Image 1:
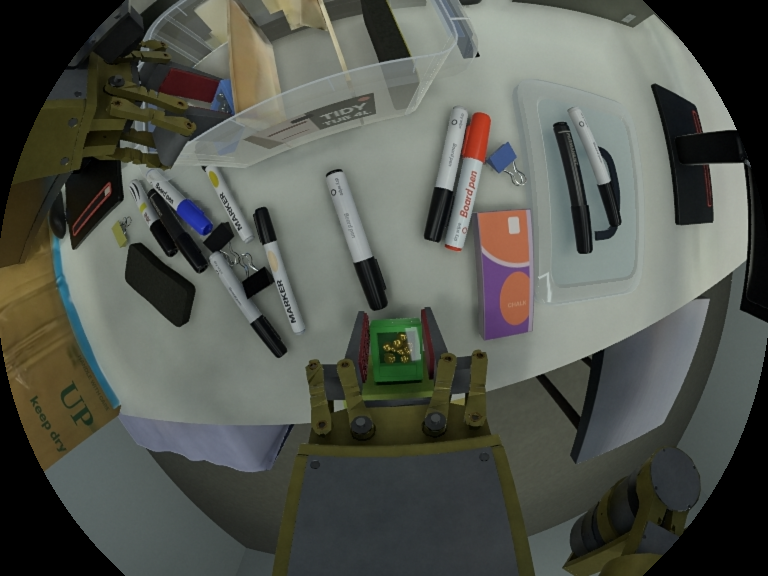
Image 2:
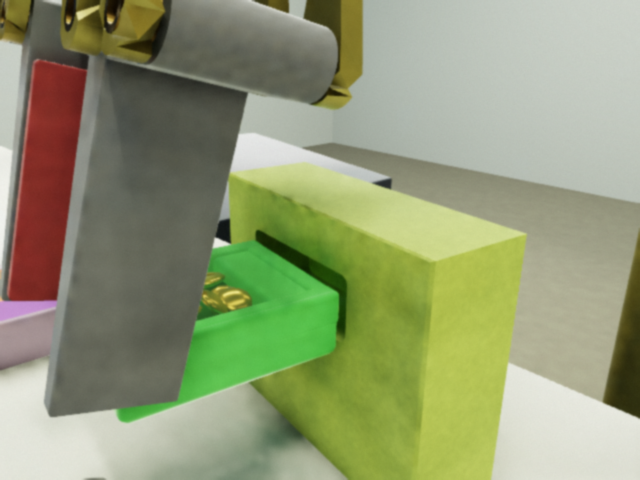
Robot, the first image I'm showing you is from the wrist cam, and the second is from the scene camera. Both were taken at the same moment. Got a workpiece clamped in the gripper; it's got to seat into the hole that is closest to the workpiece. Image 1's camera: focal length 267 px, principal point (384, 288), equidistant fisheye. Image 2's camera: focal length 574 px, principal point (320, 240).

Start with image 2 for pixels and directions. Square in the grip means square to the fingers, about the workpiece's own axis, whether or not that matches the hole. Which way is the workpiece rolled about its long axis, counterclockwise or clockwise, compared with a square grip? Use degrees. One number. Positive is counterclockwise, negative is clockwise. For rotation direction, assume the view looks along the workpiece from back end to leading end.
-1
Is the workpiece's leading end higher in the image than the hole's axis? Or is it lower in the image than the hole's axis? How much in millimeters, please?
Lower, 2.1 mm
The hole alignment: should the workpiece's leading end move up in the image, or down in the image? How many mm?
Up, 2.1 mm
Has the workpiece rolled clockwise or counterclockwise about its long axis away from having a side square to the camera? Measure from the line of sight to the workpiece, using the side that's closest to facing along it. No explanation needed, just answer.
Clockwise
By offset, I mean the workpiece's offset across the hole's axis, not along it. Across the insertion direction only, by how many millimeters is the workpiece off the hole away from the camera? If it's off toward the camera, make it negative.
+0.9 mm
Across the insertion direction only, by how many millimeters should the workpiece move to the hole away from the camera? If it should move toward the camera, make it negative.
-0.9 mm
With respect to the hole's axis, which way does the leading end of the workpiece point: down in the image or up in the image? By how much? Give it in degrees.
Down, 1°
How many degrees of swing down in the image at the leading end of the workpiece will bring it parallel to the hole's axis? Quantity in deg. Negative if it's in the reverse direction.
-1
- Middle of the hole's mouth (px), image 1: (398, 378)
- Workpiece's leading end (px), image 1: (398, 376)
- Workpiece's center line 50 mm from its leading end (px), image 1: (395, 326)
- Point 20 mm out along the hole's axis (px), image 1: (397, 359)
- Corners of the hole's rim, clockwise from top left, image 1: (375, 374), (422, 371), (424, 382), (373, 385)
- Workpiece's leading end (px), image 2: (294, 290)
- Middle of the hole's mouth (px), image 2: (296, 281)
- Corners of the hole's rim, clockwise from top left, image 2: (255, 227), (347, 277), (345, 345), (256, 284)
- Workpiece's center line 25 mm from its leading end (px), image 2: (208, 313)
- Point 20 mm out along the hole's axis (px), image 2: (230, 299)
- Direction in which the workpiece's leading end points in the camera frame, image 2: [0.82, -0.18, 0.54]
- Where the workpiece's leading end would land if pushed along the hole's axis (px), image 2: (296, 289)
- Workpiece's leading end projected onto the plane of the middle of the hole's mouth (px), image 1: (398, 377)
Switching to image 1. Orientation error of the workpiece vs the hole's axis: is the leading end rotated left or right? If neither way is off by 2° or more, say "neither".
neither
